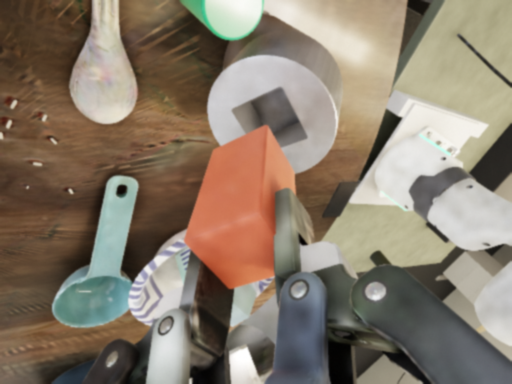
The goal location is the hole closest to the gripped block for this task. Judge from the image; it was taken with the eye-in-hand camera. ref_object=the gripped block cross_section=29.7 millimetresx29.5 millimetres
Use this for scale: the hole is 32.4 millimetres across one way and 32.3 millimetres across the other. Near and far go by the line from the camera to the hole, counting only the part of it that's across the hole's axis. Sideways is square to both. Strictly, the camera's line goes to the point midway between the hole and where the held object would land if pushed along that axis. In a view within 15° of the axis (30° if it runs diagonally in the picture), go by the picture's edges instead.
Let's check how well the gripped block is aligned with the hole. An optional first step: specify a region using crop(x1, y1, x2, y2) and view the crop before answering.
crop(120, 80, 390, 350)
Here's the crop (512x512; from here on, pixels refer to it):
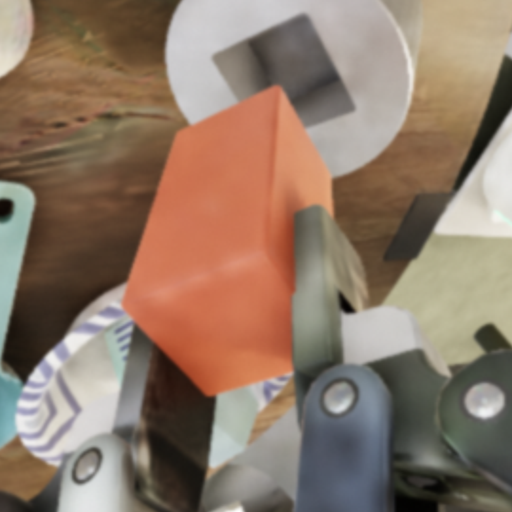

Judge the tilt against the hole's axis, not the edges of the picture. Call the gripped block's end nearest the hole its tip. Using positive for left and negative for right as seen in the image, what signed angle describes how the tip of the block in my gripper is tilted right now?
9°

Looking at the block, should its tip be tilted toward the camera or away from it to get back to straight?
toward

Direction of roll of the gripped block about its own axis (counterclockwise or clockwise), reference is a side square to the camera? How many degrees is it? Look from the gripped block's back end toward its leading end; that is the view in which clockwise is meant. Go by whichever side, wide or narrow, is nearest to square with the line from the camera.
35° counterclockwise

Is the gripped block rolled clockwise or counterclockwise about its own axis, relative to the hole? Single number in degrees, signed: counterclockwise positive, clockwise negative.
-1
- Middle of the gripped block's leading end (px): [254, 153]
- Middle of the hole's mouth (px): [283, 83]
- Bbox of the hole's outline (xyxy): [209, 11, 357, 143]
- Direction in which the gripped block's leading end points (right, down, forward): [0.07, -0.62, 0.78]
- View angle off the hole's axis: 32°
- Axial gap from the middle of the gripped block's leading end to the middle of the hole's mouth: 31.7 mm
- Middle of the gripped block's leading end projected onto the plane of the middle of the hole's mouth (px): [283, 90]
